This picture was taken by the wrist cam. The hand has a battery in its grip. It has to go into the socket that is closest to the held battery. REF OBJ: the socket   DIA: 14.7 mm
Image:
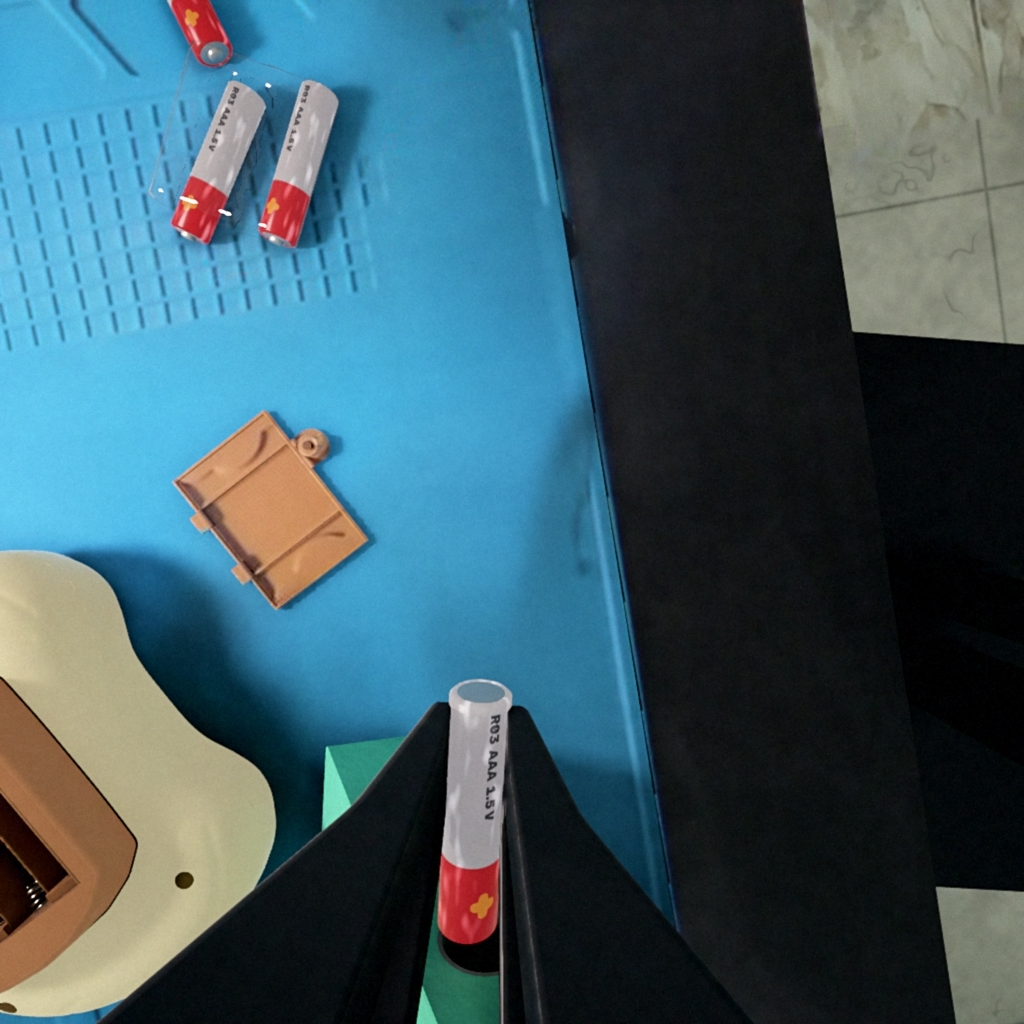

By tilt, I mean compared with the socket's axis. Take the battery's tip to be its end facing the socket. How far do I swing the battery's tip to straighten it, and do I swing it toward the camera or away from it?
5°, toward the camera
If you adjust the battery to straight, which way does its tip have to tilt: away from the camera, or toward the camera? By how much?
Toward the camera, 5 degrees
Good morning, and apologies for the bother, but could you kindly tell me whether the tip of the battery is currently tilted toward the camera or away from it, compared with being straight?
Away
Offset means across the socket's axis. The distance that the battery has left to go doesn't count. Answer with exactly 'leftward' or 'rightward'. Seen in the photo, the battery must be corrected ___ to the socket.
rightward
